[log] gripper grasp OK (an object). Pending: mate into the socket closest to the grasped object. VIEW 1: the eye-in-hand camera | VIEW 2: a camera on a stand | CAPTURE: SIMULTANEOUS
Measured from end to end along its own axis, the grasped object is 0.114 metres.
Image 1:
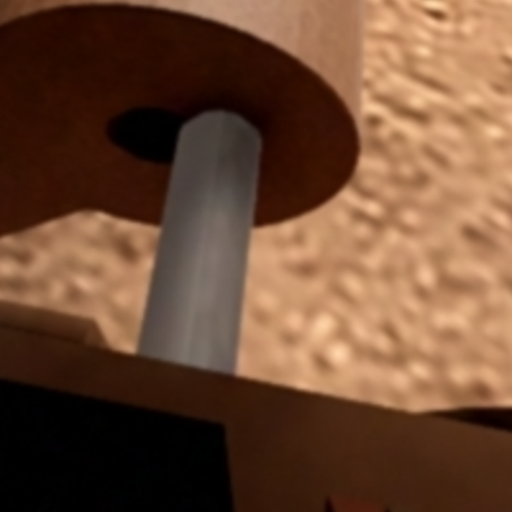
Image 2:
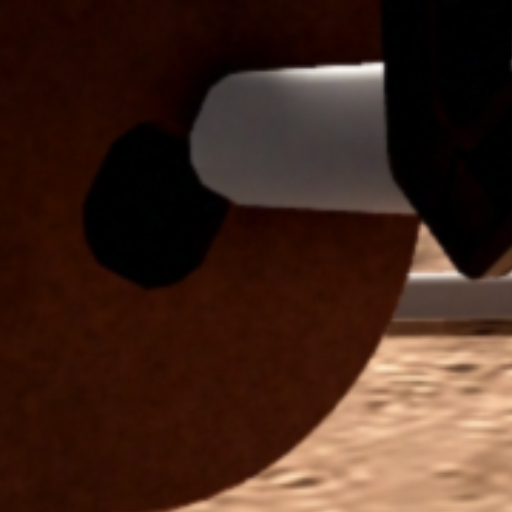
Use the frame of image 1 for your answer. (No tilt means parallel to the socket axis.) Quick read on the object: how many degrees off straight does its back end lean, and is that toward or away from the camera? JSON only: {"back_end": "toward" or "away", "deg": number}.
{"back_end": "toward", "deg": 8}

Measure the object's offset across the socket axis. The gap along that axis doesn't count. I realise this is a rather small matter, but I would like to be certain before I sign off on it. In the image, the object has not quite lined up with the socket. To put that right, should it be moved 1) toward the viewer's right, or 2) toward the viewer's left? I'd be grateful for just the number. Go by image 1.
2

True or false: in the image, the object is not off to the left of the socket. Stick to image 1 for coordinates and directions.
True

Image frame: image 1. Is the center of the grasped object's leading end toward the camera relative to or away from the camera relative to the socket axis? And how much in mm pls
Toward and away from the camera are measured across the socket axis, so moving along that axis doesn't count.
4.9 mm toward

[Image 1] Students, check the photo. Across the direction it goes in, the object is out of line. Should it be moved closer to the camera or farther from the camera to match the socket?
Farther
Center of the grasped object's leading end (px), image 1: [220, 138]
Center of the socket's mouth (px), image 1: [156, 136]
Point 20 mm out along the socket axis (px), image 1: [127, 263]
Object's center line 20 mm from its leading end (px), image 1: [201, 260]
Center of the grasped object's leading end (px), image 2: [245, 138]
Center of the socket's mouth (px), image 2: [157, 205]
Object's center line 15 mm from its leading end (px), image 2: [324, 138]
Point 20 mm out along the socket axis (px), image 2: [261, 242]
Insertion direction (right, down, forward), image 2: [-0.49, -0.30, 0.82]
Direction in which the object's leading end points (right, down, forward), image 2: [-0.47, -0.17, 0.86]
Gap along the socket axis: 1.0 mm
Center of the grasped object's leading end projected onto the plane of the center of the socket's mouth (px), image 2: [240, 137]
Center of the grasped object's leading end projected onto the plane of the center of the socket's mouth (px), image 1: [220, 132]

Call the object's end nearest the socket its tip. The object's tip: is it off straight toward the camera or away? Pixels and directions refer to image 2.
Away, by 3°.

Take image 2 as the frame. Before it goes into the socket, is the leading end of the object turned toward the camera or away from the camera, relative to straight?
away

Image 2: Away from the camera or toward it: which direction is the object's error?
Away from the camera.

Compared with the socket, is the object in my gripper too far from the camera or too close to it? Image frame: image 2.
It's too far from the camera.
